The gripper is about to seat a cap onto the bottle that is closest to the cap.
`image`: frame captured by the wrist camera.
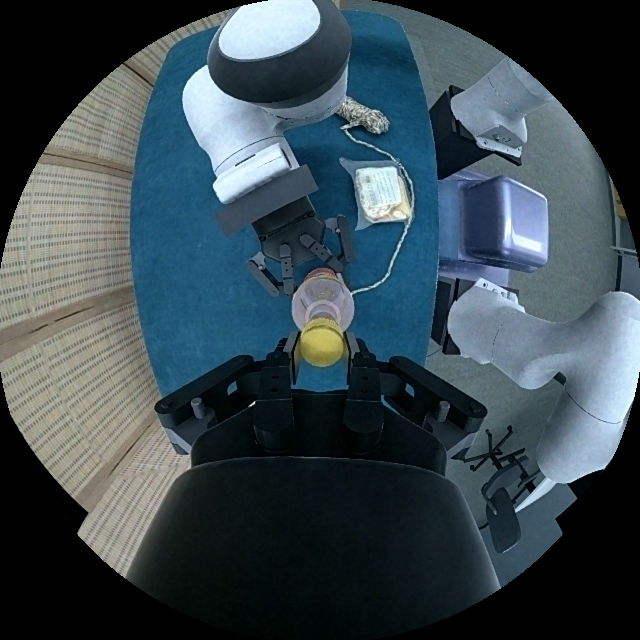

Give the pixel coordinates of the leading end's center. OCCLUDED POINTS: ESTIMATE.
(322, 336)
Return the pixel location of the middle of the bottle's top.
(323, 324)
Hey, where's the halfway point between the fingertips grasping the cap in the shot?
(321, 347)
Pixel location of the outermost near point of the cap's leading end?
(322, 316)
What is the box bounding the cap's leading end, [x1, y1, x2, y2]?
[301, 316, 342, 354]
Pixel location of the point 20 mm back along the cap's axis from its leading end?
(321, 347)
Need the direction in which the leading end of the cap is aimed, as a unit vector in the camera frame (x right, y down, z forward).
[0.01, -0.30, 0.95]
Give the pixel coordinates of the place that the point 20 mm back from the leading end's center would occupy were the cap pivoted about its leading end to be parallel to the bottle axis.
(321, 347)
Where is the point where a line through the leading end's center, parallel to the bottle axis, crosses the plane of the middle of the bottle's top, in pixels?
(322, 327)
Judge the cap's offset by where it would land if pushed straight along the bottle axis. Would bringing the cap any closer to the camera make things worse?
No
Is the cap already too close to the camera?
No
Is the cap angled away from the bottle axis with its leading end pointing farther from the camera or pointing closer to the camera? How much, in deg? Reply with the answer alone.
Closer, 0.1 deg
